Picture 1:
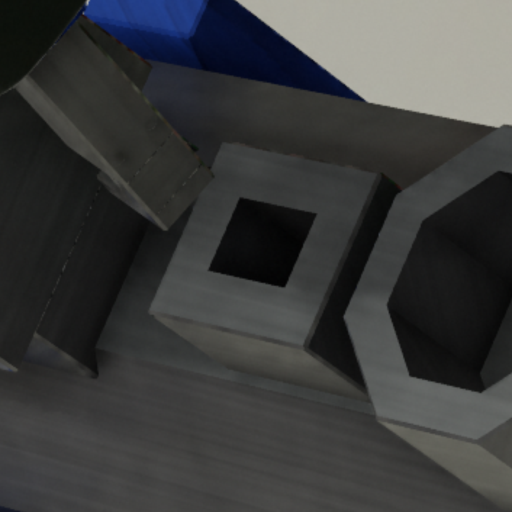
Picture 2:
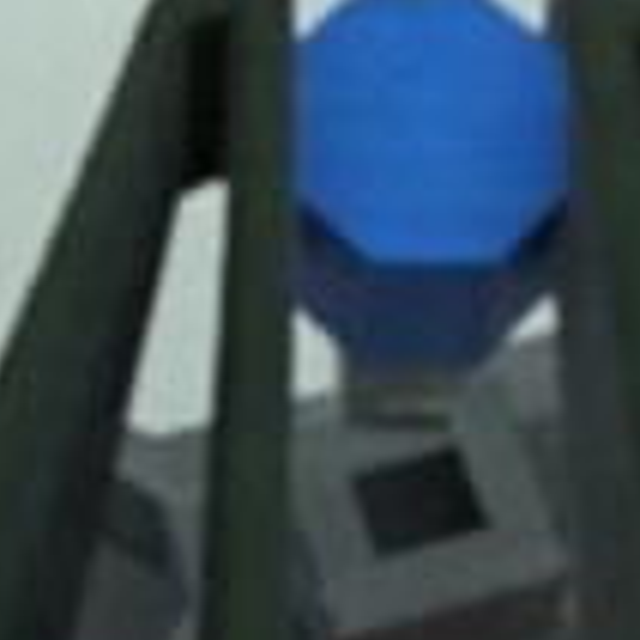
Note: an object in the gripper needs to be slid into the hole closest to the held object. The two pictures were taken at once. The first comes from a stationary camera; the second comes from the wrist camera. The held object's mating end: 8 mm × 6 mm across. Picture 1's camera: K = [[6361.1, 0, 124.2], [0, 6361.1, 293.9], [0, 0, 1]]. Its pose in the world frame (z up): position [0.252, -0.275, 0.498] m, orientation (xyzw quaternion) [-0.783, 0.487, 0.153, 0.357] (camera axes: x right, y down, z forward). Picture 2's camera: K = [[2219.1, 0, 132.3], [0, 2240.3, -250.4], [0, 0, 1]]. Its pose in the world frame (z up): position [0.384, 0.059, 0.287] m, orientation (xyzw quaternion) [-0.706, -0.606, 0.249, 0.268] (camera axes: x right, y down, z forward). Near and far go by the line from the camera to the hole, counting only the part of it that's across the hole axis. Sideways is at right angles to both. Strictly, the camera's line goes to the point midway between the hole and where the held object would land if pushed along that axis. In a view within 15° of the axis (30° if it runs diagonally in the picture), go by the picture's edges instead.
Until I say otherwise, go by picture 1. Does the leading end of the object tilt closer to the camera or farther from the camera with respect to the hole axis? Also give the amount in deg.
1 degree farther
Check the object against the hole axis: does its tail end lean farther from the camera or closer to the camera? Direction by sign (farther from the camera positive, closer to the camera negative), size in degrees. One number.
-1
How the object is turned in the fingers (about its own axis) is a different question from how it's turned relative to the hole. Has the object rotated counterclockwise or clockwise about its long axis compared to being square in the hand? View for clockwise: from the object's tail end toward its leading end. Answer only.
counterclockwise
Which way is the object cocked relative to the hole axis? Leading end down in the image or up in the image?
down
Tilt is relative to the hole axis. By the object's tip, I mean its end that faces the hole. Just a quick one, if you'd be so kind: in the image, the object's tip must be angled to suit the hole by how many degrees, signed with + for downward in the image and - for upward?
-9°
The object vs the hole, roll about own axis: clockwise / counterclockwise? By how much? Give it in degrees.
17 degrees clockwise
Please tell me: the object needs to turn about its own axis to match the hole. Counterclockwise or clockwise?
counterclockwise
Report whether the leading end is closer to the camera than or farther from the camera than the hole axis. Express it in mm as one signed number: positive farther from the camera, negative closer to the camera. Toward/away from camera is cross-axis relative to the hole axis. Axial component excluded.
-2.6
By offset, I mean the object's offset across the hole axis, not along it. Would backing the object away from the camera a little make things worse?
No
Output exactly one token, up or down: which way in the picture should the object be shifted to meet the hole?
up
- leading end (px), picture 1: (163, 184)
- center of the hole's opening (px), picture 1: (262, 242)
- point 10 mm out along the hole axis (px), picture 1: (191, 190)
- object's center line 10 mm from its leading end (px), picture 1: (102, 117)
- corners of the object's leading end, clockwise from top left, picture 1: (158, 136), (217, 177), (167, 234), (109, 192)
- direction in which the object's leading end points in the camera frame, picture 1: [0.48, 0.52, 0.71]
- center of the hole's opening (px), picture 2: (418, 501)
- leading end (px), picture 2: (393, 386)
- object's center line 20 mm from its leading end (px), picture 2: (406, 276)
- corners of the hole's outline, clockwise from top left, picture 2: (345, 473), (458, 442), (491, 528), (376, 561)
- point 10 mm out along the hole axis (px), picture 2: (427, 437)
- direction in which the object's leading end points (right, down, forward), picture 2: [0.06, 0.56, 0.82]
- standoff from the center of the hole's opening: 15.4 mm
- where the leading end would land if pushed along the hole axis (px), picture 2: (381, 487)
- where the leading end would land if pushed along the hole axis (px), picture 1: (274, 265)
